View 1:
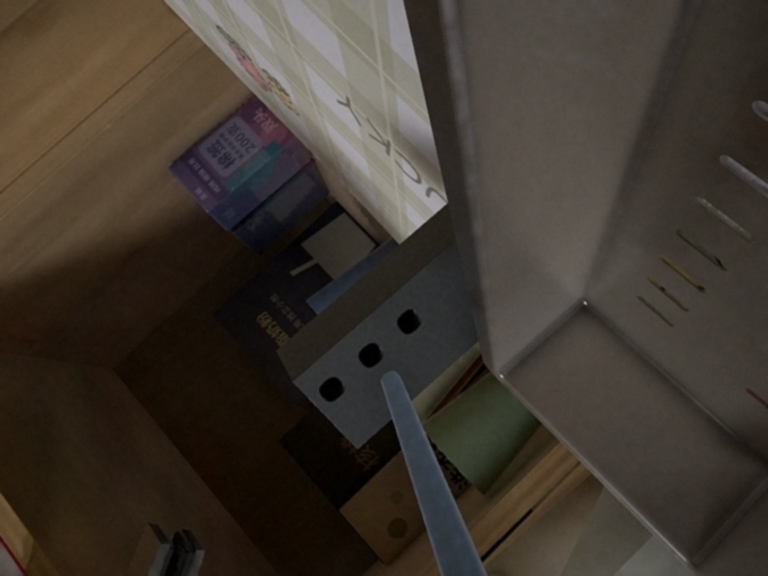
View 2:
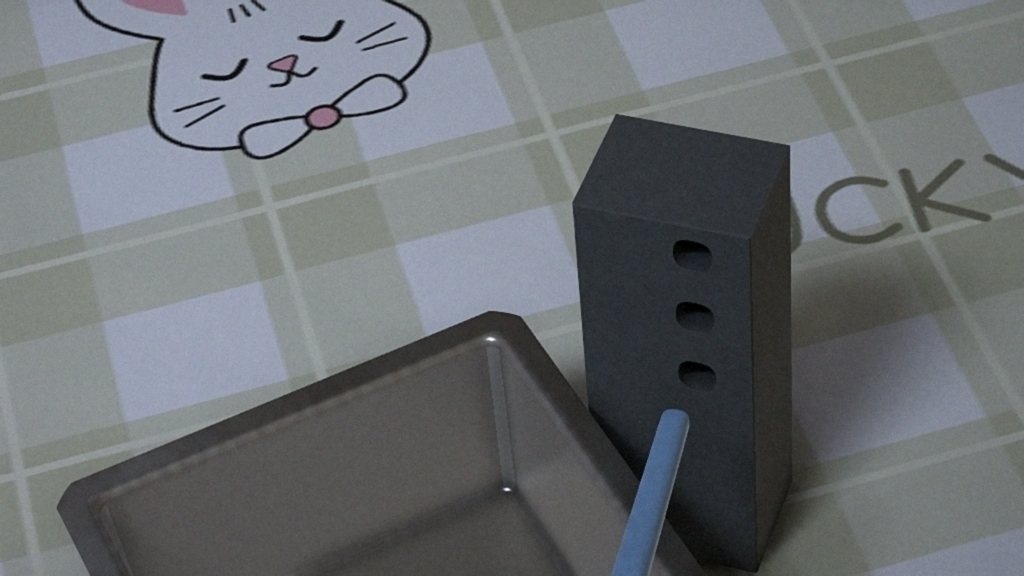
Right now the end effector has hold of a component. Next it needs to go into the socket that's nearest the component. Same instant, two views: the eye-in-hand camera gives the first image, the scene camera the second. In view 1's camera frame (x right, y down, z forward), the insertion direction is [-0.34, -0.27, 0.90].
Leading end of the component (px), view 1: (390, 379)
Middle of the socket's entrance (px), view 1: (370, 355)
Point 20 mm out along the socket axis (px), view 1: (394, 382)
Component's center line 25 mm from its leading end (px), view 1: (407, 424)
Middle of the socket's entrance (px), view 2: (695, 317)
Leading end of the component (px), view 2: (676, 417)
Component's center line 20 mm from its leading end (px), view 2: (654, 491)
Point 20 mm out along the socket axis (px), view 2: (660, 396)
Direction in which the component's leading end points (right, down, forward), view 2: [0.22, -0.58, 0.79]
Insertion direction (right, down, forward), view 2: [0.34, -0.68, 0.65]
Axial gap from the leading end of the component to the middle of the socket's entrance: 24 mm
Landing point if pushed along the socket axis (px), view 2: (717, 320)
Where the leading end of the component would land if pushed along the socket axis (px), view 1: (362, 346)
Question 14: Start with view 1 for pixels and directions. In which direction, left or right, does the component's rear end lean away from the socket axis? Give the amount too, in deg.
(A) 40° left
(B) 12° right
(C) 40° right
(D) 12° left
D
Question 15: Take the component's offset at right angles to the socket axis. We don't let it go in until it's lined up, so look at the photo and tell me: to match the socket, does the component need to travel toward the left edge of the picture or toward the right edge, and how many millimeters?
Toward the right edge, 3 mm
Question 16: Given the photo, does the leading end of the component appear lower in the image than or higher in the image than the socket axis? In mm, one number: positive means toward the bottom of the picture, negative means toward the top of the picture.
-3
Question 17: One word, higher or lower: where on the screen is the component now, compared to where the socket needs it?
higher
